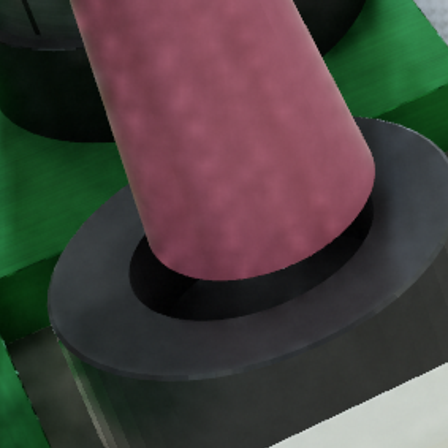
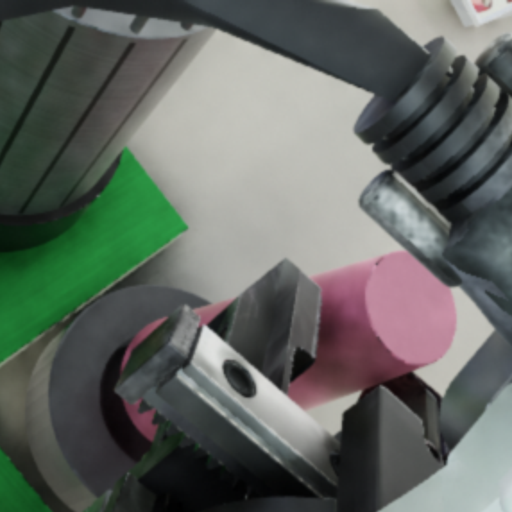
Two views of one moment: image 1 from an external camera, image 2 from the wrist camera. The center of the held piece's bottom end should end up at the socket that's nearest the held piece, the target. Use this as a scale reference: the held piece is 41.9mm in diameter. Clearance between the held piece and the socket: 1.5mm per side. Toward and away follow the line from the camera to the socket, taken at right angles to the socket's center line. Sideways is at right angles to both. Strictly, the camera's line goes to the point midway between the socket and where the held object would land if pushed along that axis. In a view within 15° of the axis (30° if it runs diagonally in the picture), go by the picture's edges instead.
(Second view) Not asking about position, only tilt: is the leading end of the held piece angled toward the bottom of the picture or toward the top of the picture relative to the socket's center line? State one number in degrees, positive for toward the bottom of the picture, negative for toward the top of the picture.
-5.0
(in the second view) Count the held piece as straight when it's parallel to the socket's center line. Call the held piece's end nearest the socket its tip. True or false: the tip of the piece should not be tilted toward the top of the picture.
True
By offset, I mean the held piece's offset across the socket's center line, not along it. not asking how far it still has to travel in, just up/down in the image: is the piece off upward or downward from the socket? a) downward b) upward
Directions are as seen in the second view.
b
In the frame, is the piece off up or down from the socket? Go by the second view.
up
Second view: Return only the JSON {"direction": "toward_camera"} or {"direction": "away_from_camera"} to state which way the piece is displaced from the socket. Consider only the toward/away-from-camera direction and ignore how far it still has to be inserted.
{"direction": "away_from_camera"}
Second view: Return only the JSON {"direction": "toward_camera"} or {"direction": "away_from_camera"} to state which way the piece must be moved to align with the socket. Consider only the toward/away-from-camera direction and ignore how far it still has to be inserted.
{"direction": "toward_camera"}
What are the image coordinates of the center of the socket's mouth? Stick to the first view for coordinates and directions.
[250, 240]
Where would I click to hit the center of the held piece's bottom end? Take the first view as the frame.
[260, 199]
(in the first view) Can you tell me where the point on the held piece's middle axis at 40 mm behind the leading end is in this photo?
[186, 22]
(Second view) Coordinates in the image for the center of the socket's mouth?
[168, 399]
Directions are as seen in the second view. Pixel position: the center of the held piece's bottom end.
[183, 383]
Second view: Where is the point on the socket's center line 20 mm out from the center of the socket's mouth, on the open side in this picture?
[197, 384]
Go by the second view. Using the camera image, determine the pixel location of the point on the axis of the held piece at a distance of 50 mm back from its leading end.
[271, 354]
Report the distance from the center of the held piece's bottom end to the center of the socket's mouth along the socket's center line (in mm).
6 mm
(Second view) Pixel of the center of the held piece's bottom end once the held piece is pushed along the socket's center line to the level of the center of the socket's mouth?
[175, 388]
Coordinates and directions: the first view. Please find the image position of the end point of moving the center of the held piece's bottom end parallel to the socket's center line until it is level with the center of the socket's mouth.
[270, 226]
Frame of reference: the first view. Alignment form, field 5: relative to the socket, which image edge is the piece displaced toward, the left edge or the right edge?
Right edge
